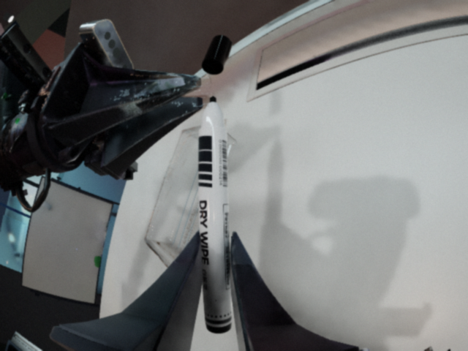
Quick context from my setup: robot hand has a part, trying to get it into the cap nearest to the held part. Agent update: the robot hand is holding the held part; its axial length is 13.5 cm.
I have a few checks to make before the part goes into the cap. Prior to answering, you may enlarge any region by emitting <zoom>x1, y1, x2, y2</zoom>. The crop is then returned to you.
<zoom>160, 40, 270, 150</zoom>
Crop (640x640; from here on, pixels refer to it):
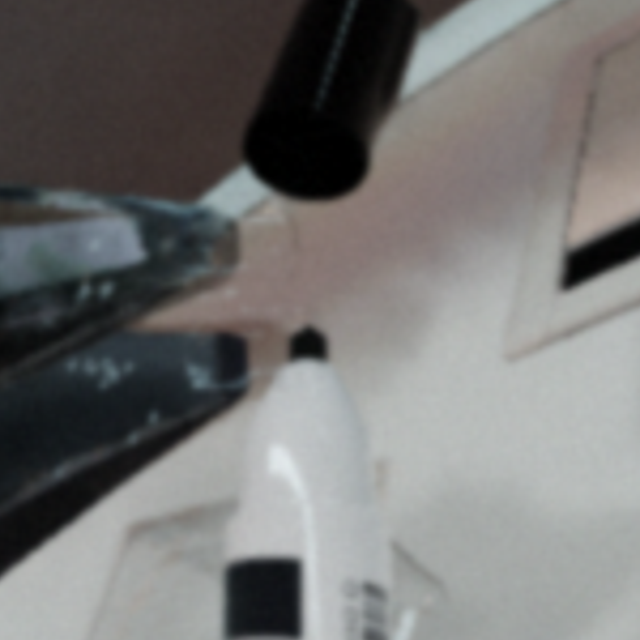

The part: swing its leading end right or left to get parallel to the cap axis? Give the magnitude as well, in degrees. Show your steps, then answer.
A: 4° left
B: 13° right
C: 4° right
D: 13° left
Leading end at (308, 324)
30 mm back along its center line: (307, 599)
If it were straight, that would be at (239, 572)
The difference has a component of 74.8 px right
At about 10.86 px/mm, that's 74.8 / 10.86 = 6.9 mm
Its tail end leans asin(6.9 / 30) = 13° that way, so its leading end points left
=> B

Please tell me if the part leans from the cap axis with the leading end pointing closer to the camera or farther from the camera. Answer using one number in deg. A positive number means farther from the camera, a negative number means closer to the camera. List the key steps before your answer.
If it were straight, the part would be seen about 50° from end-on
It's seen about 58° from end-on
Its tail end leans 58 - 50 = 8° farther from the camera, so its leading end points closer to the camera
=> -8

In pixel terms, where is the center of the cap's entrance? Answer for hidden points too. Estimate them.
(305, 156)

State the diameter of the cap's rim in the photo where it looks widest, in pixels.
117

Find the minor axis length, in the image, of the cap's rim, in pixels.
84

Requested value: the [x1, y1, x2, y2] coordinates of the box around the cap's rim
[247, 111, 363, 198]

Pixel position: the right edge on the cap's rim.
(361, 172)

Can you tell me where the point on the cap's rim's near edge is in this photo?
(318, 114)

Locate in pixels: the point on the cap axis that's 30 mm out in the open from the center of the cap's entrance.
(240, 344)

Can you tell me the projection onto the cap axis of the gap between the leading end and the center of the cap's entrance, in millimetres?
25.8

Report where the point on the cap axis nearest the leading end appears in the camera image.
(250, 314)

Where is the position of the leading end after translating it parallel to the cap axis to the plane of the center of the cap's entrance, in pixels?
(357, 164)
